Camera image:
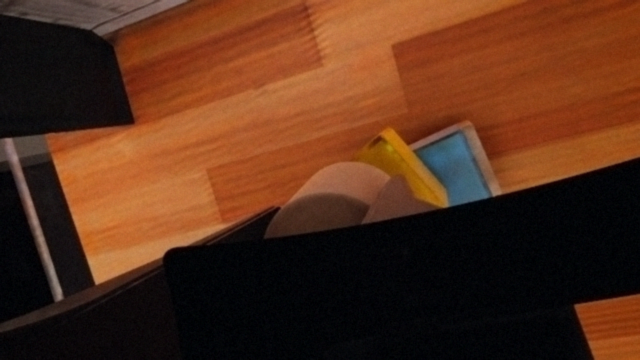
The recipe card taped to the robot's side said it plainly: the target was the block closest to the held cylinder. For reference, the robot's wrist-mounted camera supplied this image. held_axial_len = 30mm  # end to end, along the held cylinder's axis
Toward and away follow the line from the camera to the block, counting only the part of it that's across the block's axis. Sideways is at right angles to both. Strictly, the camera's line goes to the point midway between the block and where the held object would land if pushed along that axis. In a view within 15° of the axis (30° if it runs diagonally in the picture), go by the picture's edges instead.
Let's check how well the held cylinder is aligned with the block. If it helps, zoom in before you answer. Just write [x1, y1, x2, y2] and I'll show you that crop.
[210, 10, 540, 340]
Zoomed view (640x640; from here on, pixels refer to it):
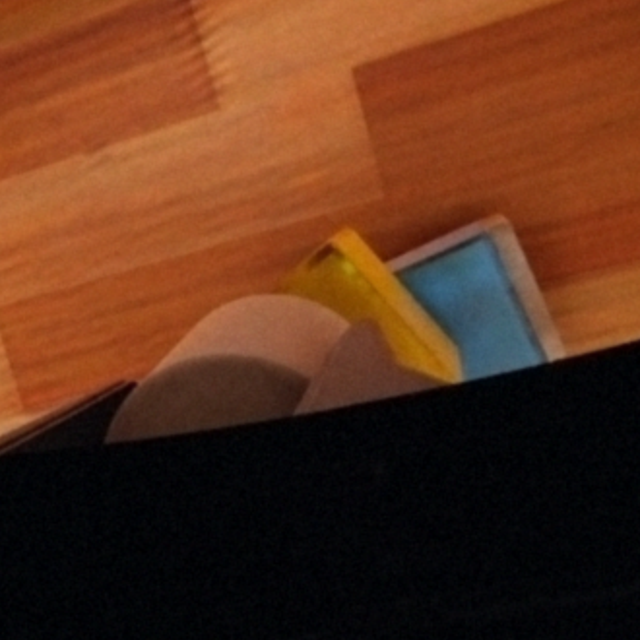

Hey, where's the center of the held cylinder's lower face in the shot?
(276, 399)

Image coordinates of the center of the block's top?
(319, 381)

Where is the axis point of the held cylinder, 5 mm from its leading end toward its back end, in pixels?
(270, 411)

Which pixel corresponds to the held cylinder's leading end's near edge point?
(332, 308)

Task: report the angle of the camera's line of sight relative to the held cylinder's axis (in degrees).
20 deg

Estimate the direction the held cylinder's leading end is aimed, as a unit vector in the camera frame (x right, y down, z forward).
[0.22, -0.24, 0.95]

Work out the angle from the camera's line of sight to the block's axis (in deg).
15 deg

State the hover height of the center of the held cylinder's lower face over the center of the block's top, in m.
0.0134 m

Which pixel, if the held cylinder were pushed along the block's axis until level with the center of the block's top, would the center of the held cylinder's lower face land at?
(292, 376)
